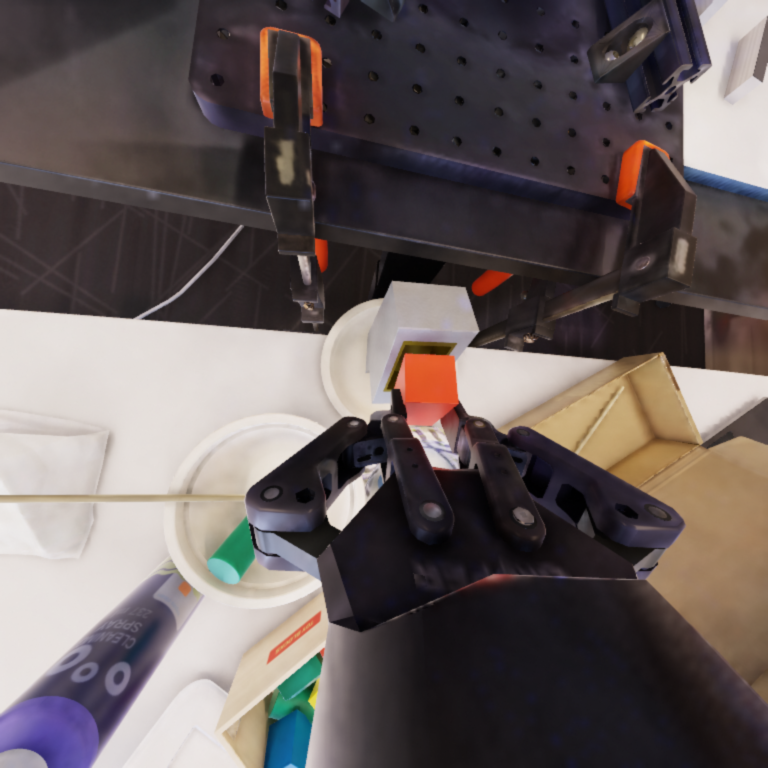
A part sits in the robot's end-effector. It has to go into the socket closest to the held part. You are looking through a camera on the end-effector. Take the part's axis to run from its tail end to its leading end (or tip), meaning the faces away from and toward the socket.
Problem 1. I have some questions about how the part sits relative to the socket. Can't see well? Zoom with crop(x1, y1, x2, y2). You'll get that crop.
crop(350, 290, 510, 450)
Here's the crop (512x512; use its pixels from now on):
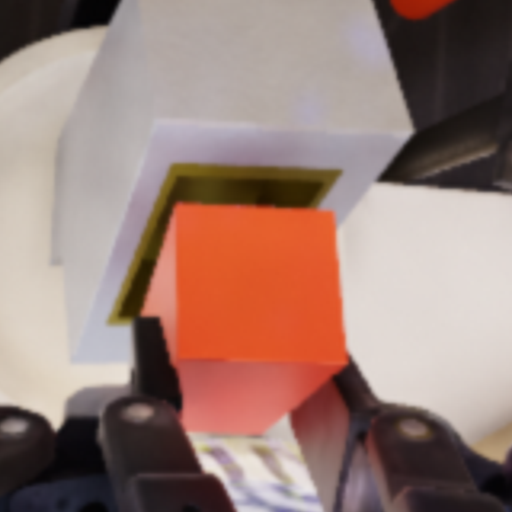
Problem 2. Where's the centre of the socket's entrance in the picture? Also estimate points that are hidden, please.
(208, 258)
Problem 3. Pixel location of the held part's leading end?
(223, 269)
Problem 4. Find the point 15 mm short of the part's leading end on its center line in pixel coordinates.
(225, 336)
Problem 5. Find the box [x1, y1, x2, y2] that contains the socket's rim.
[116, 175, 326, 318]
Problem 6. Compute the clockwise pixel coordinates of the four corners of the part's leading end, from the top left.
(175, 201), (335, 209), (257, 317), (140, 313)
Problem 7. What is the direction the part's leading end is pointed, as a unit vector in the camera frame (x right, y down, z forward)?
[0.01, -0.94, 0.35]
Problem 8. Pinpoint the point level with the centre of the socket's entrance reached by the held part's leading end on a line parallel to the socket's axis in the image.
(217, 237)
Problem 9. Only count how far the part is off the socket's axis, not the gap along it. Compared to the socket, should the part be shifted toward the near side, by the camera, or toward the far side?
Toward the far side, 8.4 mm.
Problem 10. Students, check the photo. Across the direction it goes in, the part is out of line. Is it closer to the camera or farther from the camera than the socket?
Closer
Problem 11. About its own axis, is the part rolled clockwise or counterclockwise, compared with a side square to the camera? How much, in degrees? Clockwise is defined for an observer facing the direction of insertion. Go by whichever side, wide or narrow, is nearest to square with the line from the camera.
12 deg clockwise
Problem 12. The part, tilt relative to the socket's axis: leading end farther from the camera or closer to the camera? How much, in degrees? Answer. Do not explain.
5 deg closer
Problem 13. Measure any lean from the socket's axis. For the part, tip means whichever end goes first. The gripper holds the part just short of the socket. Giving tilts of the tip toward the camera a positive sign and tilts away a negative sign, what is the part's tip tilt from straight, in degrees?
+5°
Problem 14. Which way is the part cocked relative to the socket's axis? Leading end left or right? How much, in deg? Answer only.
7 deg right
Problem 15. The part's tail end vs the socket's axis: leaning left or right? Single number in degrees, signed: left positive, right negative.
+7
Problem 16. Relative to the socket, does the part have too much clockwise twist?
No.
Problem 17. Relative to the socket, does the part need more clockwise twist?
Yes.
